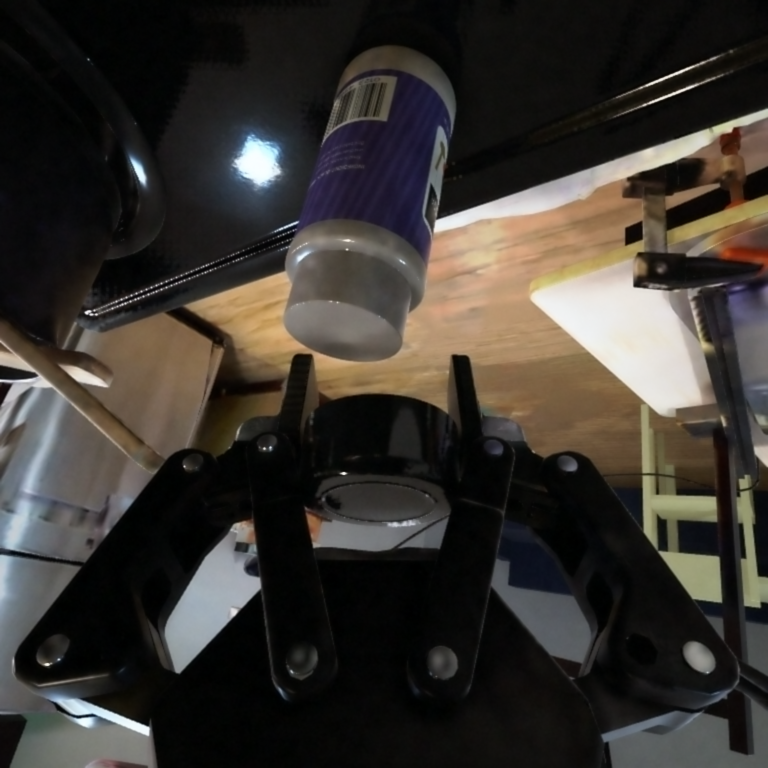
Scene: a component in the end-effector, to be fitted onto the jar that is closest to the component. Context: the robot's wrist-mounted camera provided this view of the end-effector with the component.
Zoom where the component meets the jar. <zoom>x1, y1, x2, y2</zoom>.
<zoom>230, 170, 640, 580</zoom>
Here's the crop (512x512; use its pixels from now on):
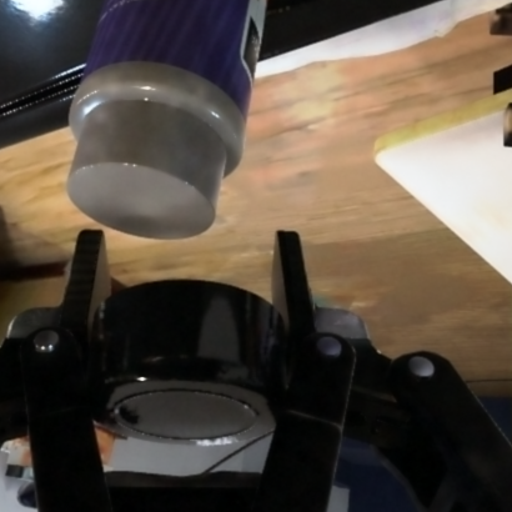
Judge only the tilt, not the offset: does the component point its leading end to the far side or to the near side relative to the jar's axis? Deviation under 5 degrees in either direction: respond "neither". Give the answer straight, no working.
Far side
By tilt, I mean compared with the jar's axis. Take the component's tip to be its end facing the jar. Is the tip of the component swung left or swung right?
It's swung left.
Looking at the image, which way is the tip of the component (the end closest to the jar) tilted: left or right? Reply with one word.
left
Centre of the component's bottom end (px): (188, 328)
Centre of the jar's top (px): (140, 206)
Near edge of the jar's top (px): (144, 166)
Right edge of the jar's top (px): (215, 222)
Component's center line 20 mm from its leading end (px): (185, 409)
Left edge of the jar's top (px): (65, 189)
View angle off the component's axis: 63 degrees
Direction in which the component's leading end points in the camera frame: [0.03, -0.84, 0.54]
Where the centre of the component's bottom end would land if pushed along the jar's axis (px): (209, 217)
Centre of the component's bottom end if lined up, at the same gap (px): (114, 315)
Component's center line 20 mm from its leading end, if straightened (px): (173, 412)
